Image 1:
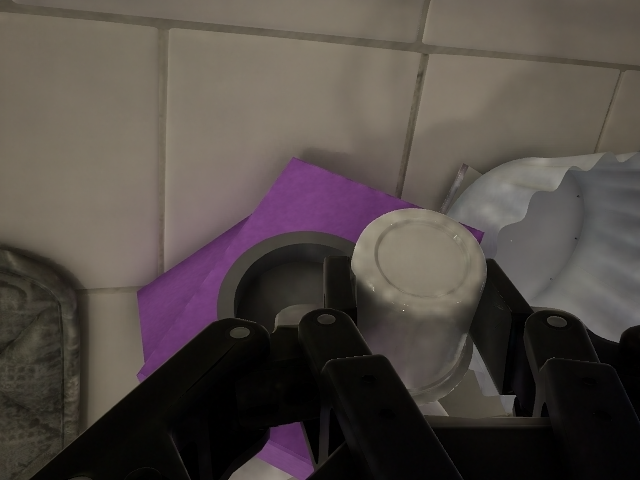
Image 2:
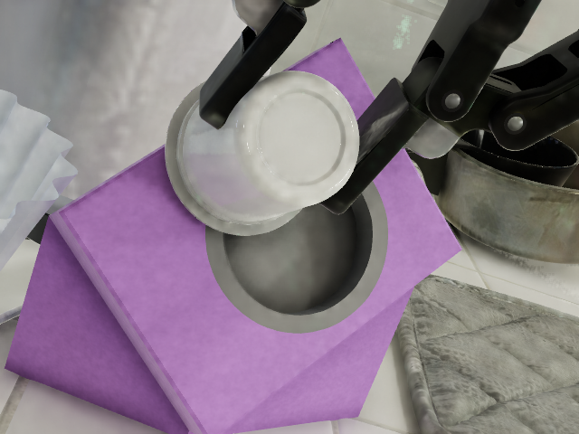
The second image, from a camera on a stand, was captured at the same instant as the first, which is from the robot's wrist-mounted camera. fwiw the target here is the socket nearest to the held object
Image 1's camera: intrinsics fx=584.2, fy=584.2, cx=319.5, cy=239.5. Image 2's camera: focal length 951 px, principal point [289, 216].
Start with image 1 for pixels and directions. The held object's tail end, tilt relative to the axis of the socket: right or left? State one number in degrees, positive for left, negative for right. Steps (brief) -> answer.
Leading end at [396, 333]
30 mm back along its center line: [412, 285]
If it were straight, that would be at [413, 285]
The difference has a component of 1.5 px left
At about 3.55 px/mm, that's 1.5 / 3.55 = 0.4 mm
Its tail end leans asin(0.4 / 30) = 1° that way, so its leading end points right
Final answer: 1

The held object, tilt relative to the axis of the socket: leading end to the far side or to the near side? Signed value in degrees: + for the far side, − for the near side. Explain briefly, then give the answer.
Leading end at [396, 333]
30 mm back along its center line: [412, 285]
If it were straight, that would be at [413, 285]
The difference has a component of 0.4 px to the near side
At about 2.94 px/mm, that's 0.4 / 2.94 = 0.1 mm
Its tail end leans asin(0.1 / 30) = 0° that way
Final answer: 0

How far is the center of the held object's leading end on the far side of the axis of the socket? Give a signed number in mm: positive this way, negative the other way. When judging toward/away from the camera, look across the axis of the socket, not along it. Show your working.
Image 1: leading end at [396, 333], socket at [308, 303]
Image 2: leading end at [243, 154], socket at [300, 234]
Let g be the gap along the axis, d the offset away from image 1's camera, and s the offset to the right in image 1
s ≈ 30.4 mm
In image 1 it looks -7.1 mm out along the axis: 0.5 g + 0.86 d - 0.13 s = -7.1
In image 2 it looks -15.4 mm out along the axis: 0.38 g - 0.69 d - 0.62 s = -15.4
Solving: g = 1.2 mm, d = -4.3 mm
Final answer: -4.3
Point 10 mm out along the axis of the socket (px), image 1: [310, 288]
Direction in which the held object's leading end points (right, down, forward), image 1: [-0.05, 0.59, 0.81]
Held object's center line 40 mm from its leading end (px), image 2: [294, 139]
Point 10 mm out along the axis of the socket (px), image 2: [312, 233]
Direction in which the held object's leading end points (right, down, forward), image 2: [-0.38, 0.04, 0.93]
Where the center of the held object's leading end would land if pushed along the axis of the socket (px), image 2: [242, 154]
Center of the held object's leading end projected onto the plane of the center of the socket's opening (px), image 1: [395, 335]

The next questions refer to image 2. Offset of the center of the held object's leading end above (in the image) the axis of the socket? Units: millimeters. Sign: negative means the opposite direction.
27.4

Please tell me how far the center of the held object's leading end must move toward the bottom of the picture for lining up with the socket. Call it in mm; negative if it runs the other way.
27.4
